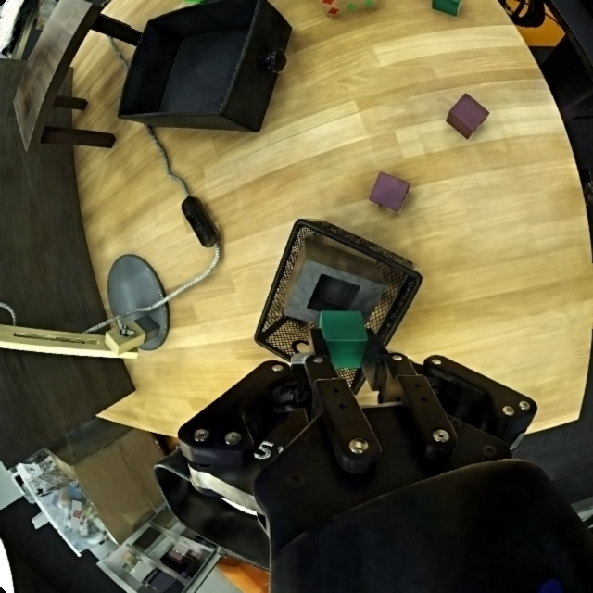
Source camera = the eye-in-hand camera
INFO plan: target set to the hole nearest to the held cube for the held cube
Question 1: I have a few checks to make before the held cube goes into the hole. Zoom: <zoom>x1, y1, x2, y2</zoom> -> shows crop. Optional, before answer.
<zoom>290, 230, 420, 360</zoom>
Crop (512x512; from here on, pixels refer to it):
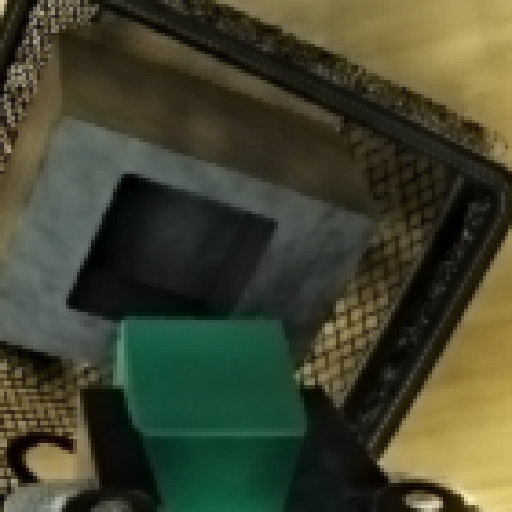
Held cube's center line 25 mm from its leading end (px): [212, 490]
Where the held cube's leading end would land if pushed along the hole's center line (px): [184, 334]
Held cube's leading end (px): [191, 374]

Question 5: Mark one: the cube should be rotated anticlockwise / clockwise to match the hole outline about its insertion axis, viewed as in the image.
clockwise

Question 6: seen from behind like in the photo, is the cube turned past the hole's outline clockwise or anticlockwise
anticlockwise
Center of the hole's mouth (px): [170, 265]

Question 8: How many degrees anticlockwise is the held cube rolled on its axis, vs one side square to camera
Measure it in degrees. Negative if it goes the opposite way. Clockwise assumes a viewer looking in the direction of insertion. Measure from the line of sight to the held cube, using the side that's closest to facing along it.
-15
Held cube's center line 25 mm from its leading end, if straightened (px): [209, 479]
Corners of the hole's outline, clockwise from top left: [123, 170], [280, 222], [212, 349], [63, 306]

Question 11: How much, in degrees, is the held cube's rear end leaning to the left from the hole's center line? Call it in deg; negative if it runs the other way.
0

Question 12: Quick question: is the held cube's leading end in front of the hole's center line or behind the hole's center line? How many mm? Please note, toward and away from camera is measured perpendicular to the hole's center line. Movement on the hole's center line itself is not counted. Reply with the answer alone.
Behind, 14.5 mm

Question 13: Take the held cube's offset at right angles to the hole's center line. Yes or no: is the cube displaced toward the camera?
No

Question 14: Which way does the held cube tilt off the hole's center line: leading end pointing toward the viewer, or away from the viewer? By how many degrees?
Toward, 6°

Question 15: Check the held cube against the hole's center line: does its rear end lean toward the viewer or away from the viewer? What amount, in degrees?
Away, 6°
